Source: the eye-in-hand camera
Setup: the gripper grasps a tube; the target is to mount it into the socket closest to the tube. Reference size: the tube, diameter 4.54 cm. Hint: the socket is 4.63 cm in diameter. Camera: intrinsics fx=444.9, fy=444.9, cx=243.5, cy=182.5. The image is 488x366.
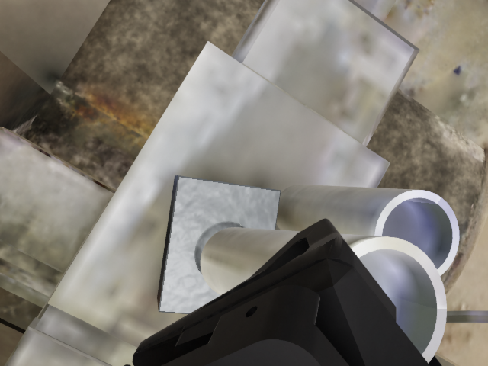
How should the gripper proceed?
Tilt the tube's rear end 5° left and 5° down in the image, pivoting on its leading end. Move the tube 1 mm up in the image. Then slide it straight in.
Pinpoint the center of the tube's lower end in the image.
[233, 261]
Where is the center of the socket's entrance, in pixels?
[226, 253]
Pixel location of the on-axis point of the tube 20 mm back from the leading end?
[243, 264]
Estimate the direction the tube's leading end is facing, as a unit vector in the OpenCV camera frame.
[-0.31, 0.08, 0.95]
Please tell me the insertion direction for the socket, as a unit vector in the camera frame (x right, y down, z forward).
[-0.22, -0.01, 0.98]
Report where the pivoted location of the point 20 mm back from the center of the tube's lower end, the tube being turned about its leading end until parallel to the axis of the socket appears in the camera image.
[240, 267]
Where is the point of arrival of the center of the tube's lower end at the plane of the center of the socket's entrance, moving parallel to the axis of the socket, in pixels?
[226, 254]
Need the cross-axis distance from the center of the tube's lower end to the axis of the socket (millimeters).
1
